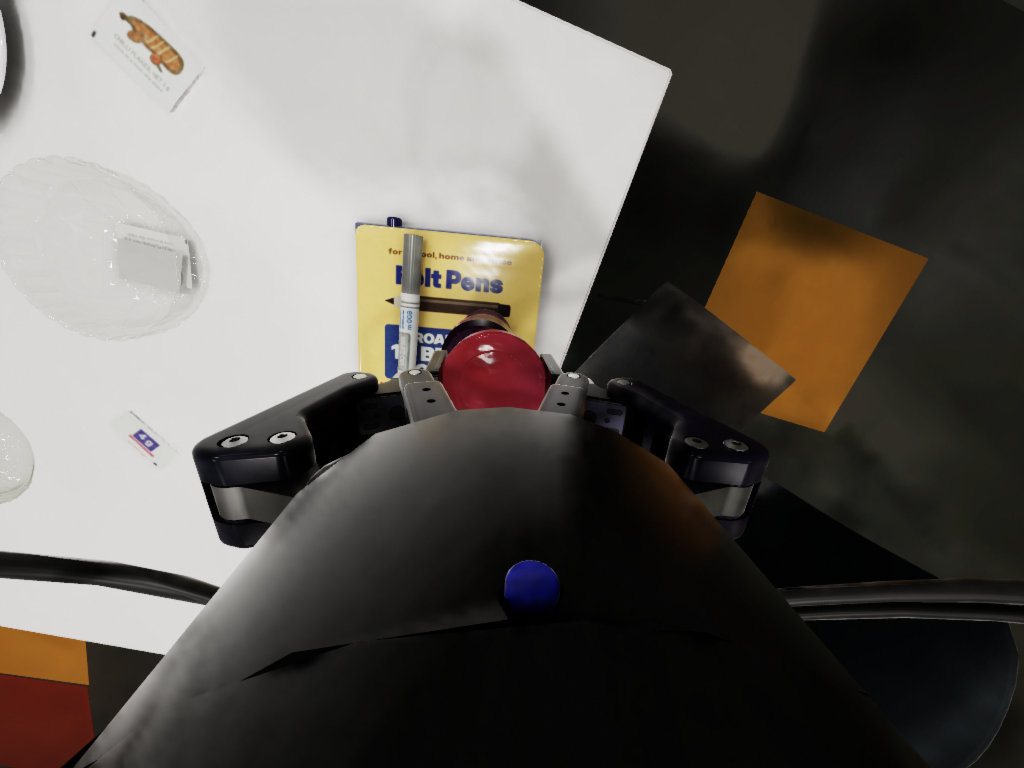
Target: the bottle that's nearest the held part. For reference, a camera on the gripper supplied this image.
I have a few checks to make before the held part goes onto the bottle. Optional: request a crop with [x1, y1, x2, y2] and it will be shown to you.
[420, 300, 570, 450]
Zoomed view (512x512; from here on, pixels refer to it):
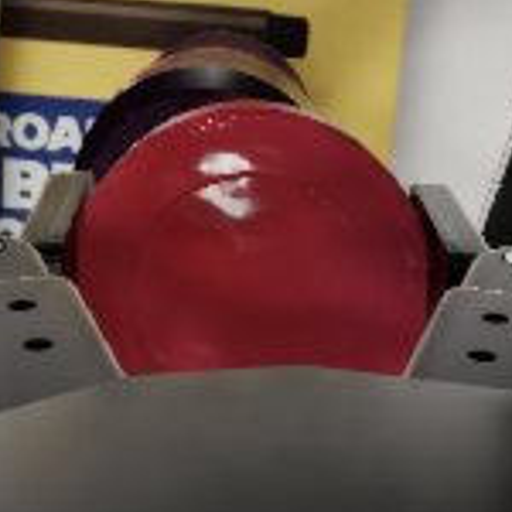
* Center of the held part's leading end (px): (250, 267)
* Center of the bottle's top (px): (202, 215)
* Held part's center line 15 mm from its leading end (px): (250, 286)
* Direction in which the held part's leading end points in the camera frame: [-0.06, -0.20, 0.98]

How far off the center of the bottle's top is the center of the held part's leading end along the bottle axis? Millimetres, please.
Hard to tell from nearly end-on: roughly 27 to 48 mm. A side view would settle it.

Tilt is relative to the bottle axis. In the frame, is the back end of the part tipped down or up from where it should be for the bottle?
up
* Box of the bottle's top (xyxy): [82, 96, 320, 328]
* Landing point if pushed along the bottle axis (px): (252, 218)
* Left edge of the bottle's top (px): (80, 216)
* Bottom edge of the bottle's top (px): (205, 329)
